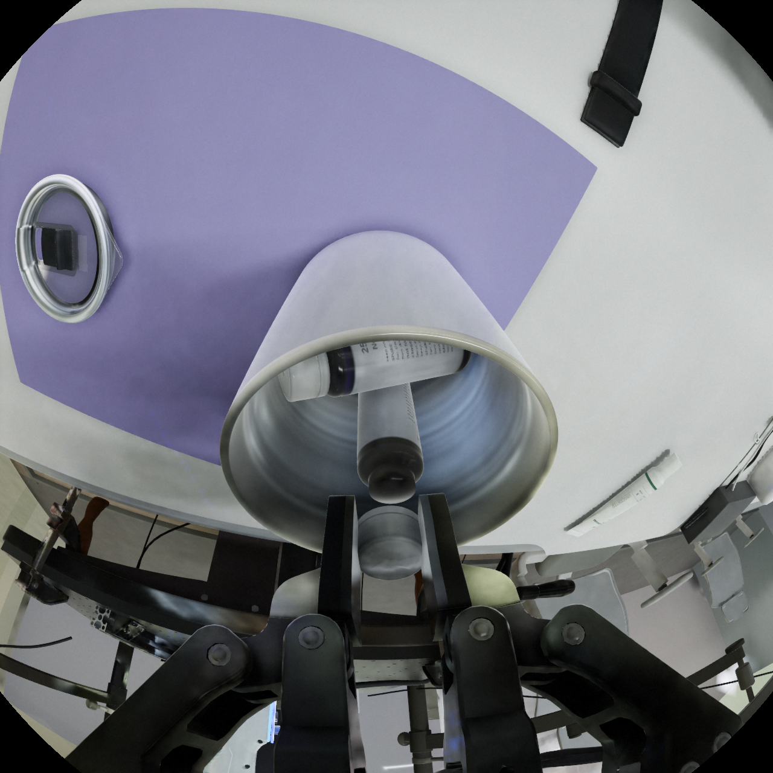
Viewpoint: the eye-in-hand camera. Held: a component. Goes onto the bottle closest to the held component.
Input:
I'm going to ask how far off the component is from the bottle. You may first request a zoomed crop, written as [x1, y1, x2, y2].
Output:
[310, 410, 470, 570]
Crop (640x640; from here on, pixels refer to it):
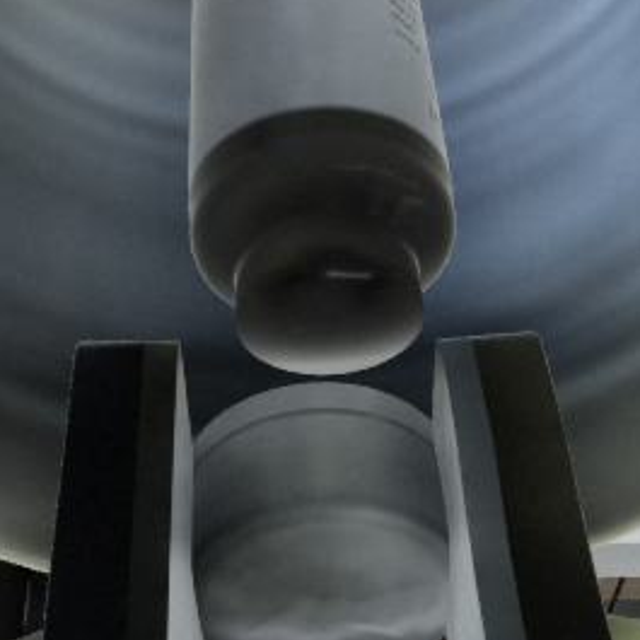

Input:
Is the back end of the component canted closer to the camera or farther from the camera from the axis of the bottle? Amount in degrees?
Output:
15° closer

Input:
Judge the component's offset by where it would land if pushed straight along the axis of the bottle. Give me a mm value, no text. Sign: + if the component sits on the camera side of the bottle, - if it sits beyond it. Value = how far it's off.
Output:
-2.8

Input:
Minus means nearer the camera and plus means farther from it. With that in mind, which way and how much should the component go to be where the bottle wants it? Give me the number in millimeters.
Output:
-2.8 mm

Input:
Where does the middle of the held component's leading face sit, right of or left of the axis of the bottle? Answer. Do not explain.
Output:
left
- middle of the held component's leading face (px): (318, 477)
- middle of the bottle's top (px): (330, 322)
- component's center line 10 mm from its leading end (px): (324, 569)
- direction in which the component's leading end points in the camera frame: [-0.04, -0.35, 0.93]
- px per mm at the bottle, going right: 11.8
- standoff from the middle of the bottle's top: 13.7 mm
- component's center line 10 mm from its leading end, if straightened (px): (325, 587)
